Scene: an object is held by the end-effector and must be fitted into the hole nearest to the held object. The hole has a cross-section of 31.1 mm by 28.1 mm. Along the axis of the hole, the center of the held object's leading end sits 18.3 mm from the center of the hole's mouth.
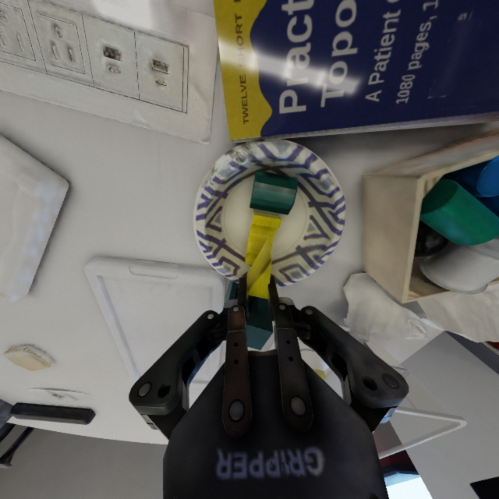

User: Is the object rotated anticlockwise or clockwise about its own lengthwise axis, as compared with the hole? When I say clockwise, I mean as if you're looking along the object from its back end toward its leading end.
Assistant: Anticlockwise

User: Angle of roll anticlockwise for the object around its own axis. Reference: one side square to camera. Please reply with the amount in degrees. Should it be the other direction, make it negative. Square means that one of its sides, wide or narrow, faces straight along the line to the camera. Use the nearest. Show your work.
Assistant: Across its leading end, its midline runs from (246, 283) to (267, 288)
Square to the camera, that would run from (248, 279) to (266, 292)
So it's rolled about 31° anticlockwise
Answer: 31

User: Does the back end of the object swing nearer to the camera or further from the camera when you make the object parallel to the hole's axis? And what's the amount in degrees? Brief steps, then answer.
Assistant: If it were straight, the object would be seen about 54° from end-on
It's seen about 40° from end-on
Its back end leans 54 - 40 = 14° nearer to the camera, so its leading end points further from the camera
Answer: Further, 14°

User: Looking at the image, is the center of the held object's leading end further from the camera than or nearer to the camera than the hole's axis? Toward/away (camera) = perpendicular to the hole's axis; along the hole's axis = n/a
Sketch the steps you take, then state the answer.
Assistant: Leading end at (256, 285), hole at (246, 300)
Gap along the axis ≈ 18.3 mm
Pushed straight in, it lands at (251, 297)
Its miss has a component of 4.7 px further from the camera
Scale that way ≈ 0.59 px/mm
Offset = 4.7 / 0.59 = 8.0 mm
Answer: Further
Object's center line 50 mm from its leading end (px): (277, 257)
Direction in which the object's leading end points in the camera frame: [-0.35, 0.68, 0.65]
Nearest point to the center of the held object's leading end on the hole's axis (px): (252, 288)
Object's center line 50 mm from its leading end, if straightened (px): (276, 249)
